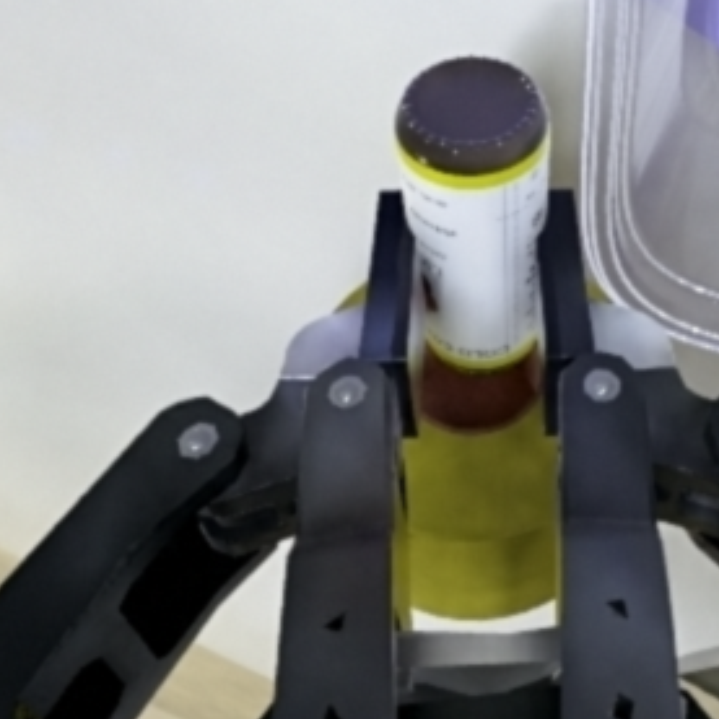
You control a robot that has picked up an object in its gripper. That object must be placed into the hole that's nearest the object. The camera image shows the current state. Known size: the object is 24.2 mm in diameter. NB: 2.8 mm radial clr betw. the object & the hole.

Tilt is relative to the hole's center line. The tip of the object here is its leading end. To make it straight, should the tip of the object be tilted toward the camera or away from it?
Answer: The tip should be tilted 6° toward the camera.
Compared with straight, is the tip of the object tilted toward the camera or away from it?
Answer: The tip is tilted 6° away from the camera.
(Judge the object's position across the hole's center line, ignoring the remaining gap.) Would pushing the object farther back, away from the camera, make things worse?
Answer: No
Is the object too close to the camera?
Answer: Yes.
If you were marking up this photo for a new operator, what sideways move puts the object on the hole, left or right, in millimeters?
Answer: Left, 2 mm
